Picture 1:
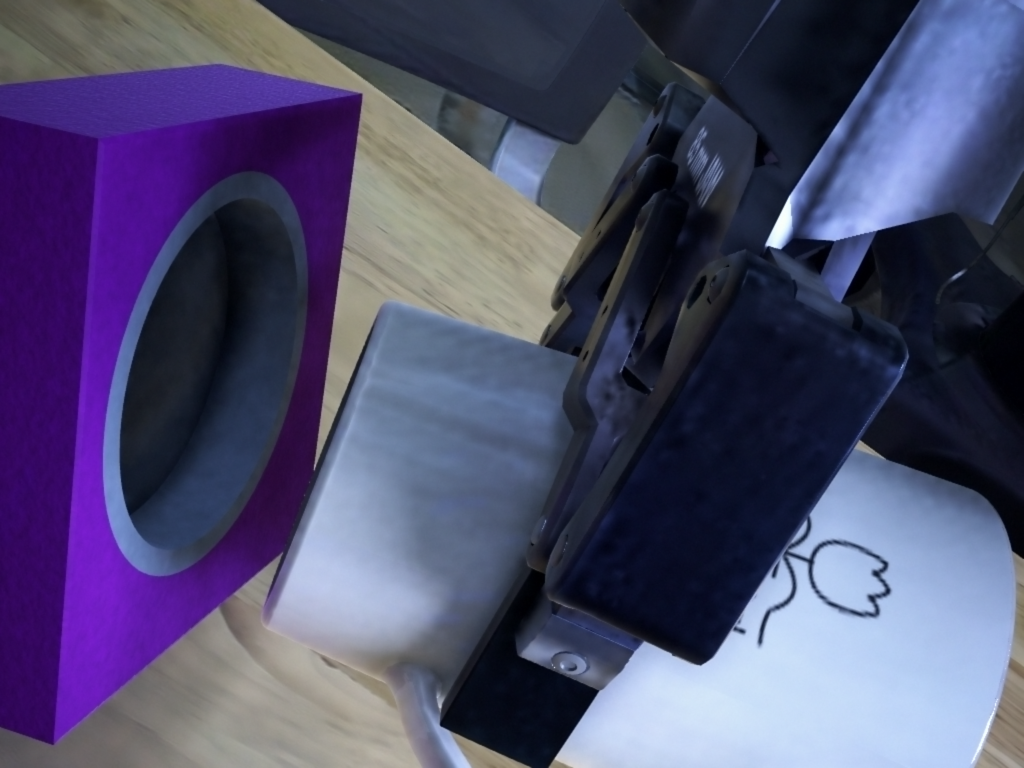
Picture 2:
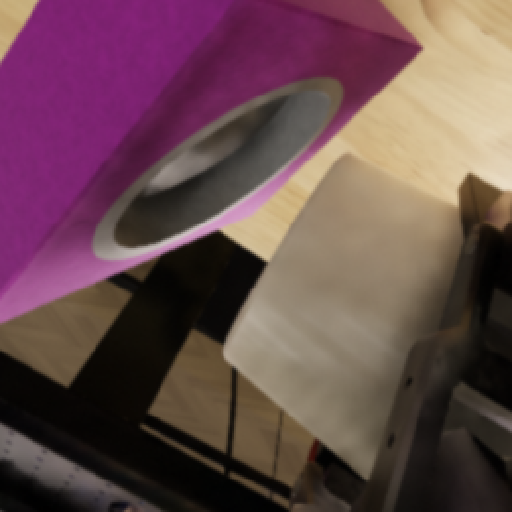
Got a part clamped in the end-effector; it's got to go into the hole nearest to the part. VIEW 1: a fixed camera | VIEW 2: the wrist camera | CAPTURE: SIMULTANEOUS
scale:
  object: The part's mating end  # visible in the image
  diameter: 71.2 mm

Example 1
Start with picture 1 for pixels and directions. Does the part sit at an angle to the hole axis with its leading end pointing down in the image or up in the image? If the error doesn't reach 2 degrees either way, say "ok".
Up
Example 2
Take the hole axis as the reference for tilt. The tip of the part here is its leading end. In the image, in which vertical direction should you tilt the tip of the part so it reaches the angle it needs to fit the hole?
Down
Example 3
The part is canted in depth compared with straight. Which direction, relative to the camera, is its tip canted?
Toward the camera
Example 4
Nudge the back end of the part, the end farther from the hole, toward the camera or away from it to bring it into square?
Toward the camera
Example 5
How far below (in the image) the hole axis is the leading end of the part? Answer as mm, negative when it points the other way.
11
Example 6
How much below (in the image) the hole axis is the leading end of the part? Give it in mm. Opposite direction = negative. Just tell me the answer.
11
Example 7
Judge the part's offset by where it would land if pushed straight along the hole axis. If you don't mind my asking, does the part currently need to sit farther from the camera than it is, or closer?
farther
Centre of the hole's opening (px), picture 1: (218, 375)
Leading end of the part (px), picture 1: (321, 458)
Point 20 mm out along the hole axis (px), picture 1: (308, 399)
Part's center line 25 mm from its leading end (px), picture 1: (439, 503)
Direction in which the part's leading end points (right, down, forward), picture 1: [-0.92, -0.36, -0.12]
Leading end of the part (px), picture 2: (289, 244)
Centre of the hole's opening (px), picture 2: (235, 170)
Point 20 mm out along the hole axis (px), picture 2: (272, 224)
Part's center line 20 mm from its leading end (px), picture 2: (344, 280)
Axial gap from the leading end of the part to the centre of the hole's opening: 27 mm
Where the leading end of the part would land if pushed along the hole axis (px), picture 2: (242, 176)
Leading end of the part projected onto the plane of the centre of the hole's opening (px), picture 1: (199, 425)
